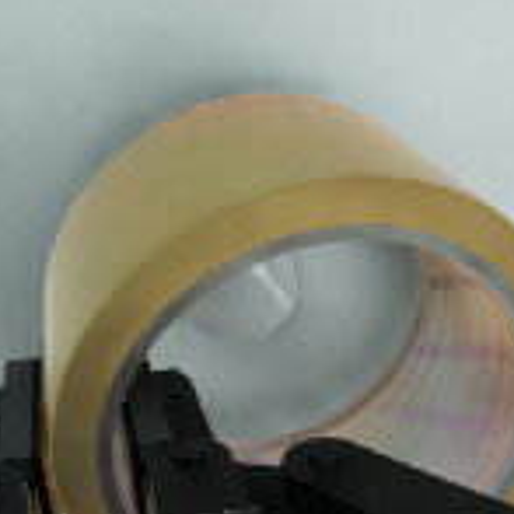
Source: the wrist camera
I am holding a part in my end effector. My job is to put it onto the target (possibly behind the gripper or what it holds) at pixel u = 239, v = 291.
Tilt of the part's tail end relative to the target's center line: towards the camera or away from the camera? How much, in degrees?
1 degree away
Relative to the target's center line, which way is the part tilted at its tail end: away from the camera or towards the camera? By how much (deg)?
1 degree away
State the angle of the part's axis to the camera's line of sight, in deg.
29
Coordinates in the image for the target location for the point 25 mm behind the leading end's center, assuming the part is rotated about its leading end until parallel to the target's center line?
(277, 355)
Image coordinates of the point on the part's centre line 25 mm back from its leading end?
(289, 354)
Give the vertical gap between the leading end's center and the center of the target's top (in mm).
8
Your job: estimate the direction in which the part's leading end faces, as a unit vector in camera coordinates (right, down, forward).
[-0.27, -0.23, 0.93]
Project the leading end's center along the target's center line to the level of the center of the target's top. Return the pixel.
(256, 284)
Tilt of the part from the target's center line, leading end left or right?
left
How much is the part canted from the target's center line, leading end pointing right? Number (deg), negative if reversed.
-5
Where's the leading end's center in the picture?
(260, 300)
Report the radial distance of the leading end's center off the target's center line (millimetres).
4
